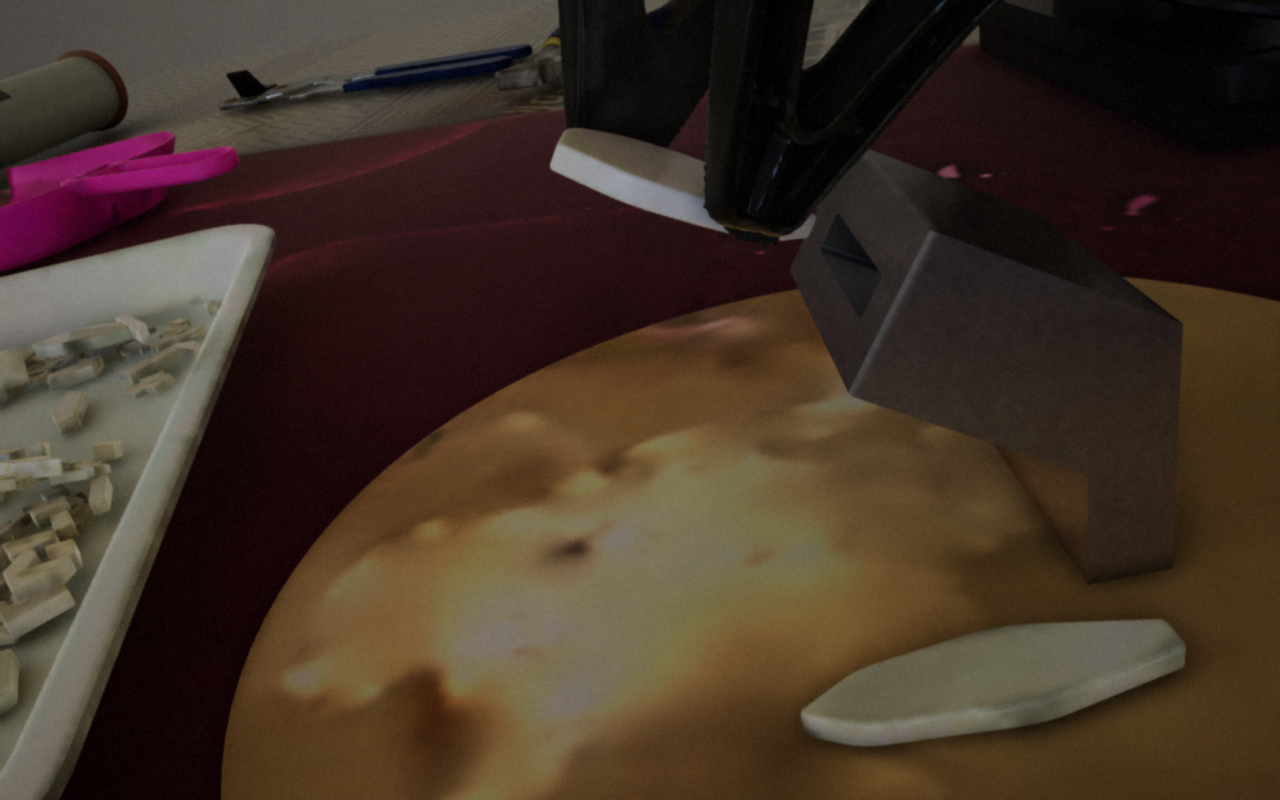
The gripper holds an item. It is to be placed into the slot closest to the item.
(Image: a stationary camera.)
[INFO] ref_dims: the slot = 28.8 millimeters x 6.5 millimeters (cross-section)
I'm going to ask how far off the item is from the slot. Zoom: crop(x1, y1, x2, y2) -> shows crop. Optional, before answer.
crop(320, 0, 910, 590)
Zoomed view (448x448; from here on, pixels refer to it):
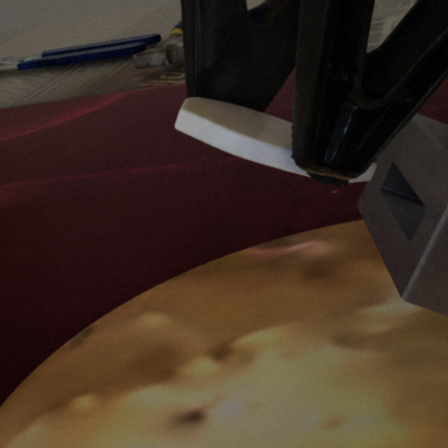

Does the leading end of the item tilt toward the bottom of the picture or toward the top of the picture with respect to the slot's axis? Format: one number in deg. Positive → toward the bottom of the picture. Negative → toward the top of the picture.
-4.5

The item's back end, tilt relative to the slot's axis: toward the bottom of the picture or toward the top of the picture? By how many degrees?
4.5° down

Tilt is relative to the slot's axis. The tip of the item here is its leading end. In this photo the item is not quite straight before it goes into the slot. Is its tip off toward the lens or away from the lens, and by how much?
Away from the lens, 27.0°

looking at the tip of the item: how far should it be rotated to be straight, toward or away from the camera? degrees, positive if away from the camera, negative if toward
-27.0°

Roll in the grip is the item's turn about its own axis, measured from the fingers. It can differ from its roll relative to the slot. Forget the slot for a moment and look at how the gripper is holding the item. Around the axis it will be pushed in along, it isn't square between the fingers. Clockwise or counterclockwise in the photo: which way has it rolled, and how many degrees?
clockwise, 4.6 degrees

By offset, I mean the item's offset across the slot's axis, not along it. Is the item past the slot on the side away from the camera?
Yes
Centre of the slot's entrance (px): [400, 199]
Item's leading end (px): [358, 162]
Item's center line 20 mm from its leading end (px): [277, 141]
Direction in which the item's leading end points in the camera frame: [0.81, 0.09, 0.58]
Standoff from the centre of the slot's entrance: 7.1 mm
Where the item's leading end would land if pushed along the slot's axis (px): [392, 174]
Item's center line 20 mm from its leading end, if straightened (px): [261, 127]
